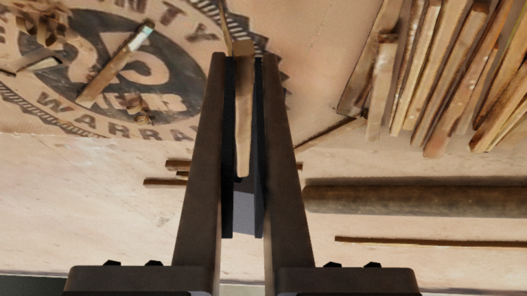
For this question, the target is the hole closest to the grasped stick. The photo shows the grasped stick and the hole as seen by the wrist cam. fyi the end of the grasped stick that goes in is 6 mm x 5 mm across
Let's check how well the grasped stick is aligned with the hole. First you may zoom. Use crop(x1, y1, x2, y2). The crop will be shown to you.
crop(190, 110, 300, 220)
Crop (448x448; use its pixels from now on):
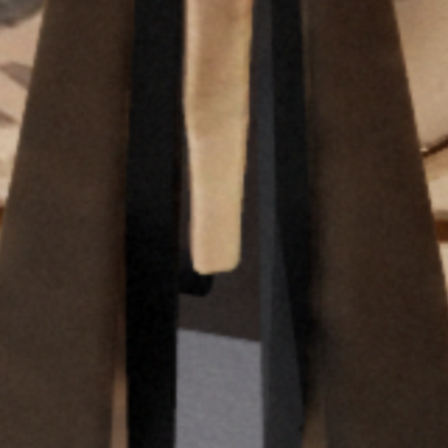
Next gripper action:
Roll the grasped stick 20° clockwise, as seen from its rear end. Move the grasped stick 3.2 mm left and 7.6 mm to the far side. Then guide it straight in.
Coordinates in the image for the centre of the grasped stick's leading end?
[214, 253]
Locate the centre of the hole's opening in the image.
[185, 272]
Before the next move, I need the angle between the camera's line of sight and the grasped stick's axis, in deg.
25°
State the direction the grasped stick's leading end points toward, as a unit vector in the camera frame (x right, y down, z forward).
[-0.03, 0.46, 0.89]
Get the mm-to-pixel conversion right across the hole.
8.6
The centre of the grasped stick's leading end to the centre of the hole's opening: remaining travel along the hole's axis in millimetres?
20.7 mm
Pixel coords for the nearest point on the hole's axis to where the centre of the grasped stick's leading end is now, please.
[182, 191]
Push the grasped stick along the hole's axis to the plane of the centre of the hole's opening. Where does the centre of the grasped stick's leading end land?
[215, 330]
